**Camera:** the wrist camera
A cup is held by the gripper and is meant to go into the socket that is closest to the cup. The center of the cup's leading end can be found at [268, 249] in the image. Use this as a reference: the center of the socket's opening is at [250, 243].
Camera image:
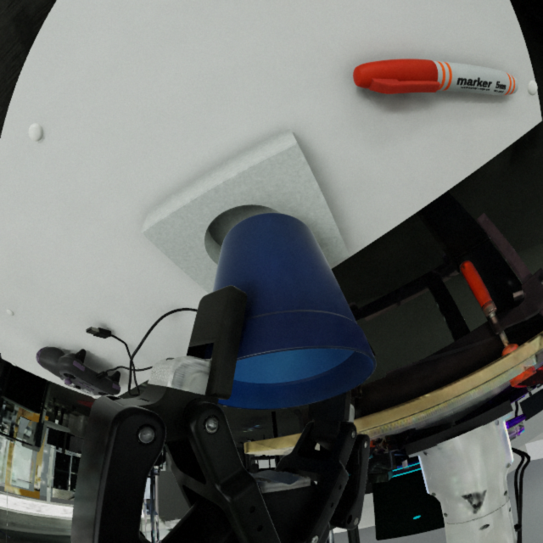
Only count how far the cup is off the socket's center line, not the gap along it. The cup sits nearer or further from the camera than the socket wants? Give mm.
Nearer, 9.1 mm.
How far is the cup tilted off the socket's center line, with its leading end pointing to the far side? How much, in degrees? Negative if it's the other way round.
0
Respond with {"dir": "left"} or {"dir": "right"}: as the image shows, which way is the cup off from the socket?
{"dir": "right"}
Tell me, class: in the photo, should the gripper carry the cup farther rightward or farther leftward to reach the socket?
It should carry it farther leftward.
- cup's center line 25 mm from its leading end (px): [272, 280]
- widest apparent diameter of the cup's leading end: 93 px
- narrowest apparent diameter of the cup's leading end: 68 px
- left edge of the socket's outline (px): [205, 247]
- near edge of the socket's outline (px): [246, 204]
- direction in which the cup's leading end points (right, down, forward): [-0.10, -0.73, 0.68]
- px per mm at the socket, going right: 1.5
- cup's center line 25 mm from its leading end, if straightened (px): [272, 281]
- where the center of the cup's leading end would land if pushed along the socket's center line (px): [266, 231]
